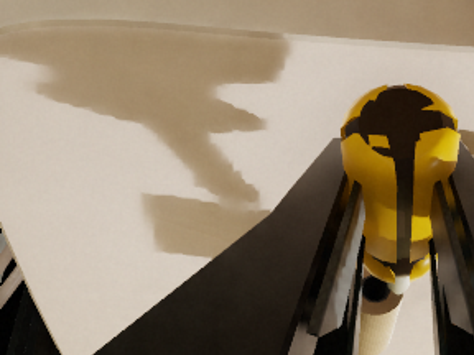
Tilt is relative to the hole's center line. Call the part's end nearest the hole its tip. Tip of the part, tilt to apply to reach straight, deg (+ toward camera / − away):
11°

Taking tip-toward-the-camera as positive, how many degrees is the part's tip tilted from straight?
-11 degrees

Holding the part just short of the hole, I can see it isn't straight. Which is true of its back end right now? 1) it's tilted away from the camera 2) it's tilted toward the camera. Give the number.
2

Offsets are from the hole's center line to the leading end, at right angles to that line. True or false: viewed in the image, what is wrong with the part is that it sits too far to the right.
True

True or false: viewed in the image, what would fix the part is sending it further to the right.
False

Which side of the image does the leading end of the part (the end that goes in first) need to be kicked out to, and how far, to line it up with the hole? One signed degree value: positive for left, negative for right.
5°

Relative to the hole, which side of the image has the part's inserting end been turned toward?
Right
